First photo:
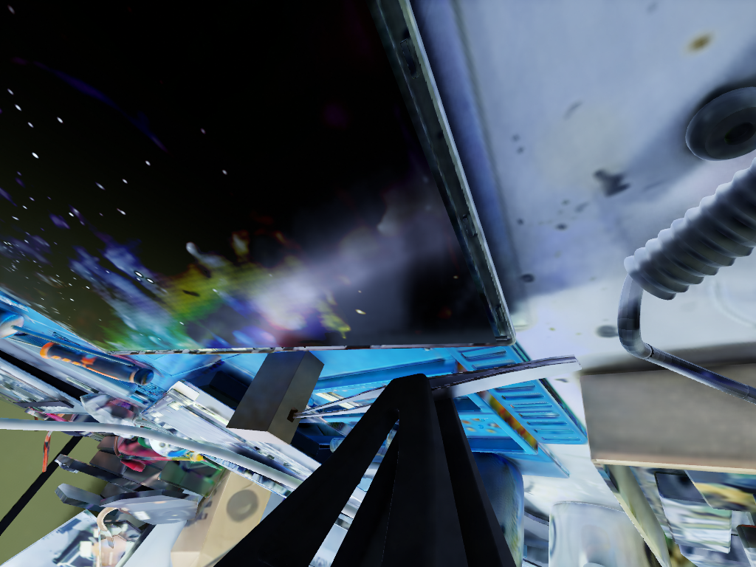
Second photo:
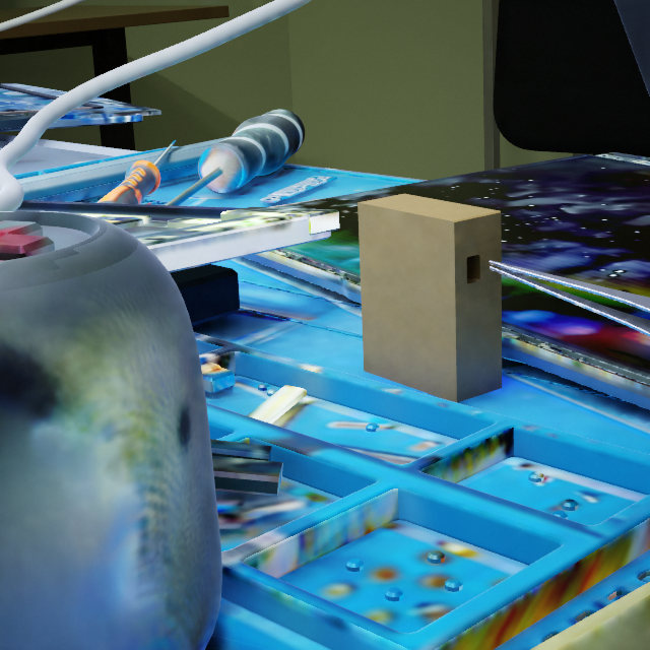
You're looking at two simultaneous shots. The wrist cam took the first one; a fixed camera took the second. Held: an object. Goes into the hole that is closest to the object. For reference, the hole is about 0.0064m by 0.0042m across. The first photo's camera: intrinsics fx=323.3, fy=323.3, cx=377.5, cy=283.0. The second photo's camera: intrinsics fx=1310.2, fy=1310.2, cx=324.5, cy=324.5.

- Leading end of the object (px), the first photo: (293, 415)
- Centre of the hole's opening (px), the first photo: (292, 414)
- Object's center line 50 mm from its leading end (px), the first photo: (374, 400)
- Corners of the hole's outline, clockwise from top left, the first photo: (292, 406), (298, 410), (292, 422), (286, 419)
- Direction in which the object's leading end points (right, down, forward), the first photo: [-0.77, 0.34, 0.54]
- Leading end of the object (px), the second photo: (490, 264)
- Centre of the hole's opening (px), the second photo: (473, 269)
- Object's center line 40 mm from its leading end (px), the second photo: (637, 311)
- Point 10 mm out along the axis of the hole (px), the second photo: (504, 276)
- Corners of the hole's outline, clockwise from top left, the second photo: (466, 257), (479, 254), (480, 280), (467, 284)
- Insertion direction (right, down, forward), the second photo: [-0.61, -0.20, 0.77]
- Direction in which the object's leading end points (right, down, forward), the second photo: [-0.69, -0.28, 0.67]
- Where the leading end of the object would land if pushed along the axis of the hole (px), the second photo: (479, 262)
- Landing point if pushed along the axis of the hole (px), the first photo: (288, 415)
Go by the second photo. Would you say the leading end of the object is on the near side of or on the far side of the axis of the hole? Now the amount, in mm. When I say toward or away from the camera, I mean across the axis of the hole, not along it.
Far side, 1 mm
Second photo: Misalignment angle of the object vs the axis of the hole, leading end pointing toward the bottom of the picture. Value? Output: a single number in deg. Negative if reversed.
-4
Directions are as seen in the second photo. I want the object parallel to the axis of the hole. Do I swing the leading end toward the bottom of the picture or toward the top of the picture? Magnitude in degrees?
Down, 4°
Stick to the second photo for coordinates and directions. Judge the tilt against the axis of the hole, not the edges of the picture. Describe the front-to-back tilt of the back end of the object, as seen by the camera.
Leaning away from the camera
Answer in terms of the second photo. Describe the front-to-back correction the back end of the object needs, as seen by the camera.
Leaning toward the camera
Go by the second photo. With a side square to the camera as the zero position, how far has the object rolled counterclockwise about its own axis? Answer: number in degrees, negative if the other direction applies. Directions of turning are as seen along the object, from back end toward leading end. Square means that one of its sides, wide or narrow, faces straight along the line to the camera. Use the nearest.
+32
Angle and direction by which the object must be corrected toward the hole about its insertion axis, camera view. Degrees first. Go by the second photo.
9° clockwise
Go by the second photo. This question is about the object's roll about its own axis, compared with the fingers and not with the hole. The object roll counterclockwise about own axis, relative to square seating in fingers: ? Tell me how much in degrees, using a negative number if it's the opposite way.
+15
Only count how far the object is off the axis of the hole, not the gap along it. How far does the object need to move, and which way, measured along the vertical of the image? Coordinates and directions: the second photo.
2 mm toward the bottom
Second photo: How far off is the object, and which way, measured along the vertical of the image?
2 mm toward the top
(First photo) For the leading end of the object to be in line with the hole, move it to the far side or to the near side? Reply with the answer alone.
Far side
